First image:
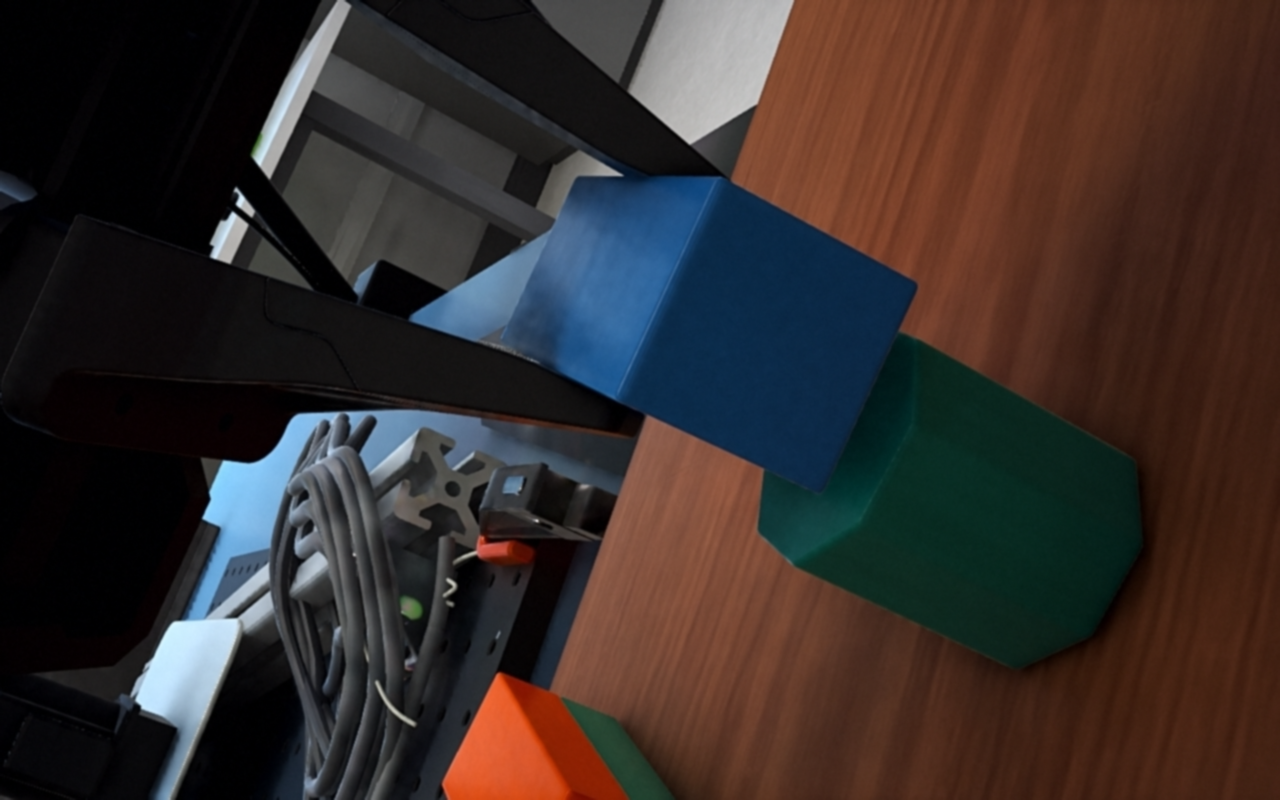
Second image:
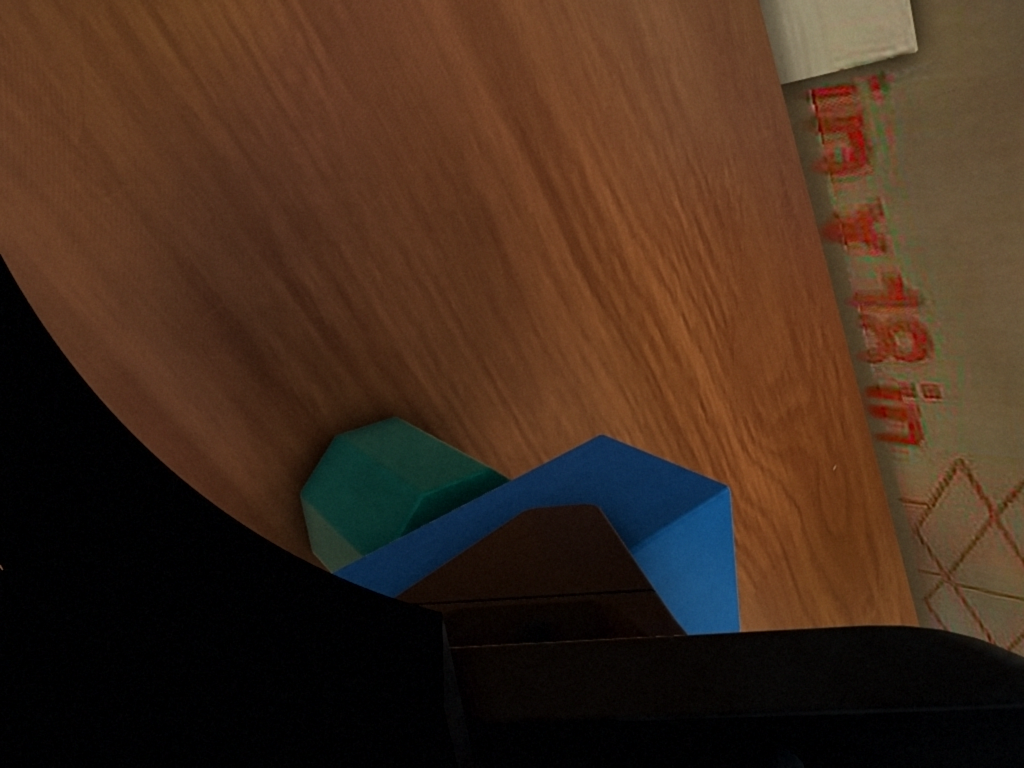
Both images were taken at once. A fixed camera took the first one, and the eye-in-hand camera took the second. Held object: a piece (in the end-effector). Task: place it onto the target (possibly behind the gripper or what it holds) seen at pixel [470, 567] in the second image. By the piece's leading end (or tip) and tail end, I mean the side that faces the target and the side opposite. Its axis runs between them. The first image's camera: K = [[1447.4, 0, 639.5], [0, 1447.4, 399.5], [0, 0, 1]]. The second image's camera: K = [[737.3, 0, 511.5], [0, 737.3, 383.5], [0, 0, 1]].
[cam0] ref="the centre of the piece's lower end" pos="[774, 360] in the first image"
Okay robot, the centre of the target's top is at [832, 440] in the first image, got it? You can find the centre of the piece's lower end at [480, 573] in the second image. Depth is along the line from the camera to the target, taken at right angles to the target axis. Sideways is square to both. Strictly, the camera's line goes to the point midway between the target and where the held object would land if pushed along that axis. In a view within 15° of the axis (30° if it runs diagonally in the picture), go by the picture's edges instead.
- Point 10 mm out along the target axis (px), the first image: [773, 410]
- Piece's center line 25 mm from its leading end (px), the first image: [620, 284]
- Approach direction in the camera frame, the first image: [0.84, 0.42, 0.35]
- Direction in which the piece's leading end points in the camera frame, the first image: [0.85, 0.40, 0.35]
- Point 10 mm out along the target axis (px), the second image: [500, 589]
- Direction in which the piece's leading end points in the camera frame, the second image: [-0.57, -0.22, 0.79]
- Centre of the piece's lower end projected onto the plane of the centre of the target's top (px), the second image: [446, 547]
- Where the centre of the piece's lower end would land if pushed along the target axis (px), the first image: [840, 395]
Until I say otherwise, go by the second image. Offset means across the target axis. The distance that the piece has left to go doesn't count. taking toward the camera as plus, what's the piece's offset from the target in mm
+7.3 mm
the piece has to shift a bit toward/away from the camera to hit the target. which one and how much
away, 7.3 mm
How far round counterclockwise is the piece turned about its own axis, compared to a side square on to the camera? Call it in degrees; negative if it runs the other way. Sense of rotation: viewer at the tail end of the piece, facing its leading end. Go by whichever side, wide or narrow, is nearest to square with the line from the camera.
-31
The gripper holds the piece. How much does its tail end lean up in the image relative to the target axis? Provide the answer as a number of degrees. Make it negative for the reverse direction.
0
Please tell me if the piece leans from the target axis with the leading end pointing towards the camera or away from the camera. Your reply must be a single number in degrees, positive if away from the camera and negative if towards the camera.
-1
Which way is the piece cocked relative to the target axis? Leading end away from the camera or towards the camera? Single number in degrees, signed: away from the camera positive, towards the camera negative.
-1
